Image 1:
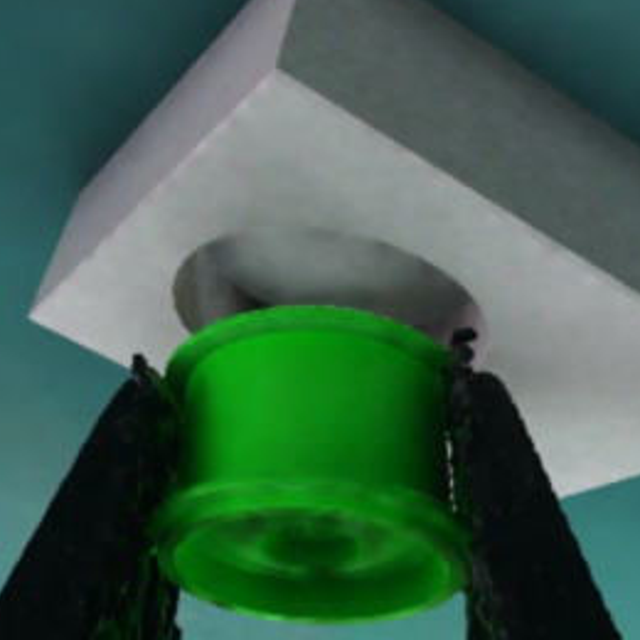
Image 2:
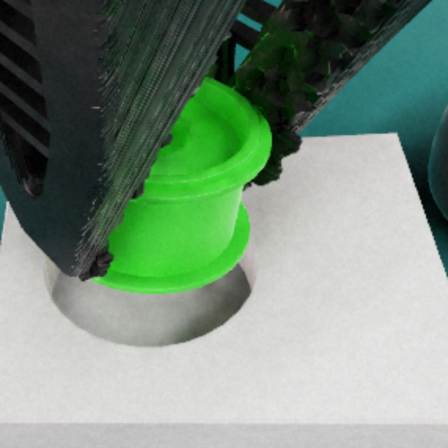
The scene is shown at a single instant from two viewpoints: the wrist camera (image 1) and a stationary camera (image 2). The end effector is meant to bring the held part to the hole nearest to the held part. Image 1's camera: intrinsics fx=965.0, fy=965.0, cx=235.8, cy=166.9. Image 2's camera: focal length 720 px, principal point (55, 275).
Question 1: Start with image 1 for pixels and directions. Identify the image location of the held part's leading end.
(314, 381)
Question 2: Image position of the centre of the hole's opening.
(325, 325)
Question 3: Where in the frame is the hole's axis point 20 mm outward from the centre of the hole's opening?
(296, 482)
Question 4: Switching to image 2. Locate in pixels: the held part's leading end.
(145, 227)
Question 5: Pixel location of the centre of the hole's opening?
(148, 257)
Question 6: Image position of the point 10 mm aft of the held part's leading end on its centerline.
(150, 181)
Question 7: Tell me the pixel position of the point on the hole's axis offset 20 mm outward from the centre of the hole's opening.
(145, 176)
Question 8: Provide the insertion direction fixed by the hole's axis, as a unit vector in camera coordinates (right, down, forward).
[0.12, 0.62, 0.77]
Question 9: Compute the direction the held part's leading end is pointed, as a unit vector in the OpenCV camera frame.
[0.01, 0.70, 0.71]
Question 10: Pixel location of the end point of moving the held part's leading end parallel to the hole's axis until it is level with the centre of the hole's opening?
(146, 256)
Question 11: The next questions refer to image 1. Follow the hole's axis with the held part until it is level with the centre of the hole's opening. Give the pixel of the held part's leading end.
(324, 324)
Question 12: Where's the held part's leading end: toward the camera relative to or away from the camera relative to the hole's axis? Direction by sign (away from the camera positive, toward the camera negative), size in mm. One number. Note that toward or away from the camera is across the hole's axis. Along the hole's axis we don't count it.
-0.2
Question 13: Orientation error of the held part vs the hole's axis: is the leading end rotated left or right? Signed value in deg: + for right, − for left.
-8
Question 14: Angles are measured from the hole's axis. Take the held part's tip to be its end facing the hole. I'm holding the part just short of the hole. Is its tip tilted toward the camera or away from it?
Away from the camera.
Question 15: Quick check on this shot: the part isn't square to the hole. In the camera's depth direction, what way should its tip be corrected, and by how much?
Toward the camera, 2°
